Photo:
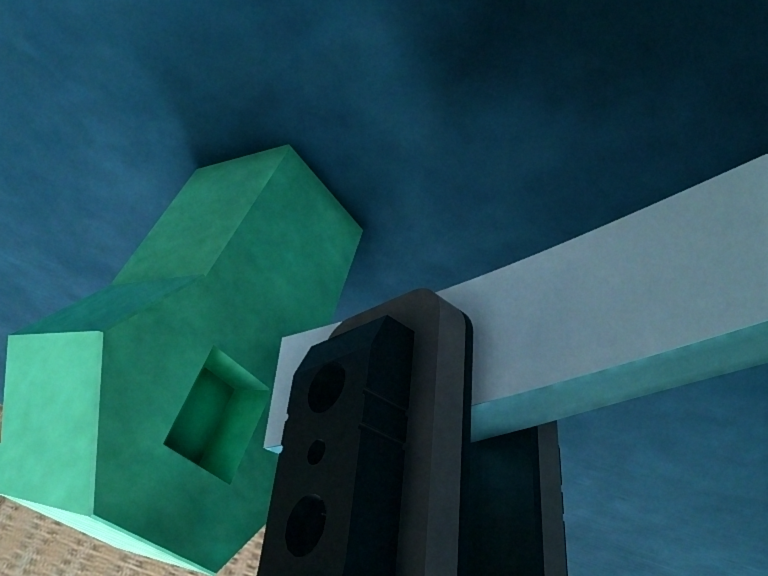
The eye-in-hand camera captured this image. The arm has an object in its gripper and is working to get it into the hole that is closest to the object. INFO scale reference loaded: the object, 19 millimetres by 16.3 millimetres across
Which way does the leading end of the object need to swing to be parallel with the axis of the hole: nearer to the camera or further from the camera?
Nearer
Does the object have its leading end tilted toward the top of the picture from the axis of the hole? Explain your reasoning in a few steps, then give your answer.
Leading end at (311, 407)
50 mm back along its center line: (584, 311)
If it were straight, that would be at (612, 424)
The difference has a component of 109.8 px toward the top of the picture
At about 8.28 px/mm, that's 109.8 / 8.28 = 13.3 mm
Its tail end leans asin(13.3 / 50) = 15° that way, so its leading end points toward the bottom of the picture
Answer: No
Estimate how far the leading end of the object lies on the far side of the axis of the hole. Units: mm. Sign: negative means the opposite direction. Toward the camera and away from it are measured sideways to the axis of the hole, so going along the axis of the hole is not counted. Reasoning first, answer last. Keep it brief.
Leading end at (311, 407), hole at (221, 415)
Gap along the axis ≈ 25.4 mm
Pushed straight in, it lands at (213, 402)
Its miss has a component of 9.8 px nearer to the camera
Scale that way ≈ 4.24 px/mm
Offset = 9.8 / 4.24 = 2.3 mm
Answer: -2.3
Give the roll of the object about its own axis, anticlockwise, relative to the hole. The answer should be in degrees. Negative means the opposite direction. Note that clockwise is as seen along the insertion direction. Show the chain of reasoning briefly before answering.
Across its leading end, its midline runs from (304, 463) to (318, 356)
Matched to the hole, that would run from (298, 461) to (323, 359)
So it's rolled about 7° anticlockwise
Answer: +7
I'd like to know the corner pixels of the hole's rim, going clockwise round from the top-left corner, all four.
(213, 344), (272, 390), (230, 485), (162, 444)
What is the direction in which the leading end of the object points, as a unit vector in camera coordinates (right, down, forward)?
[-0.73, 0.34, 0.60]
